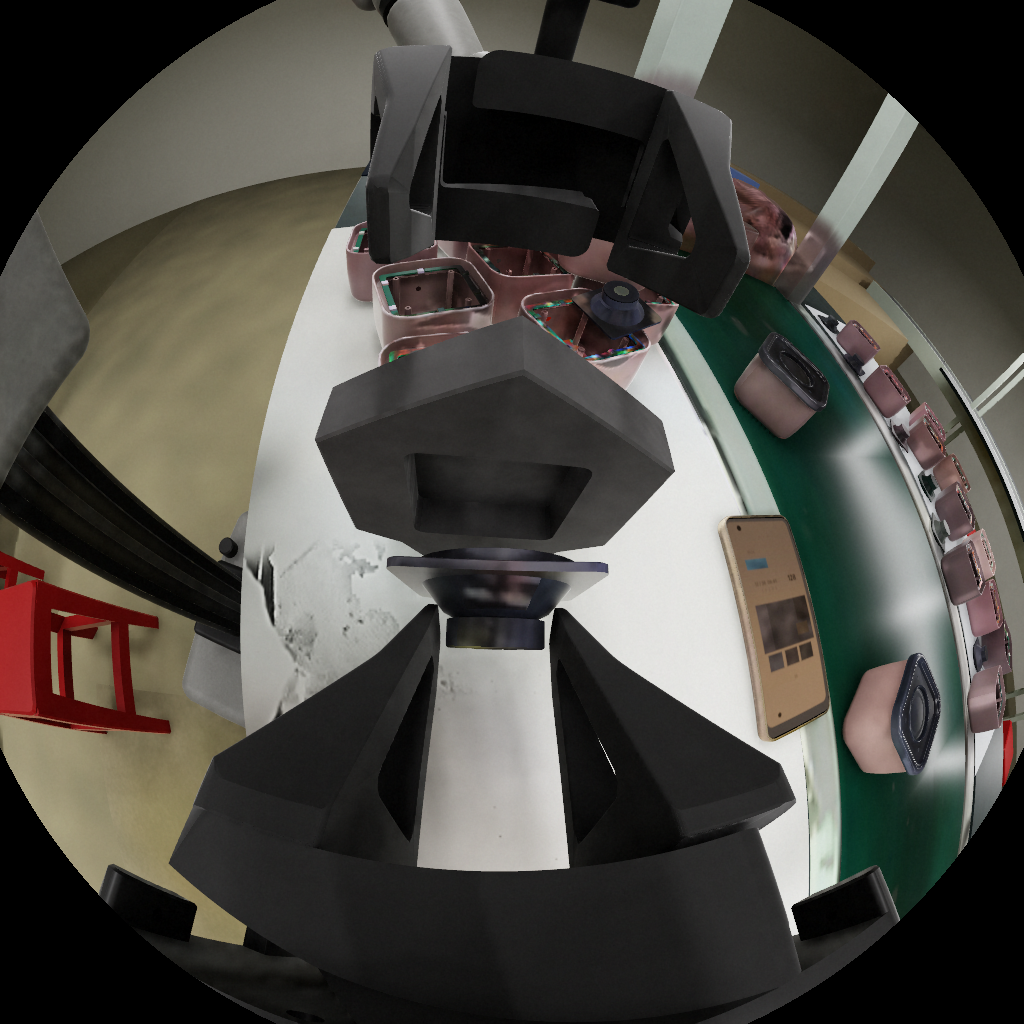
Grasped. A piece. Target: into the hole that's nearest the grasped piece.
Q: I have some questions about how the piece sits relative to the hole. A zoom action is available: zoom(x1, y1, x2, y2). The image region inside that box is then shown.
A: zoom(310, 450, 660, 800)
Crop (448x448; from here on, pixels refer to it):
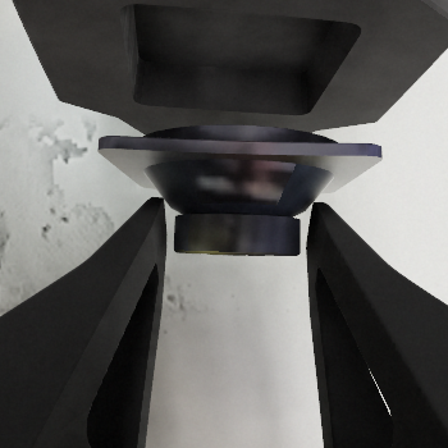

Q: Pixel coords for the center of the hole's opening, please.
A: (231, 70)

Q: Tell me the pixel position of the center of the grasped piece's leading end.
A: (239, 147)

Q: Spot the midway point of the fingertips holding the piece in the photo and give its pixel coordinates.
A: (237, 221)

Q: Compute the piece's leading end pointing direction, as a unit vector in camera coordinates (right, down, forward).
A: [0.02, -0.94, 0.35]

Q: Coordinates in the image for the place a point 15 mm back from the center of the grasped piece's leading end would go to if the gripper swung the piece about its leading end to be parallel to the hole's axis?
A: (238, 211)

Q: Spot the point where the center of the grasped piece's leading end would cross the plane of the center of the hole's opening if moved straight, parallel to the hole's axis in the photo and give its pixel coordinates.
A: (241, 61)

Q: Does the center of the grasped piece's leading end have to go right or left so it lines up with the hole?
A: left

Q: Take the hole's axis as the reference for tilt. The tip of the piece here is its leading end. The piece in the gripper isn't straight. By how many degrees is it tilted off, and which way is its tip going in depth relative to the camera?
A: 6.1°, tip toward the camera

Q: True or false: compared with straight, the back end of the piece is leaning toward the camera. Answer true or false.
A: false

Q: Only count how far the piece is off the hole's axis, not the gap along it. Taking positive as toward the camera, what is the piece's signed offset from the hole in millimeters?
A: +5 mm

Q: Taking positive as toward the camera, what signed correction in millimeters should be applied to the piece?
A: -5 mm

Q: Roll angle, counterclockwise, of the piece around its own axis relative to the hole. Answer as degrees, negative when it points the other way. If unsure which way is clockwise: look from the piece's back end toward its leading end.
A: 6.1
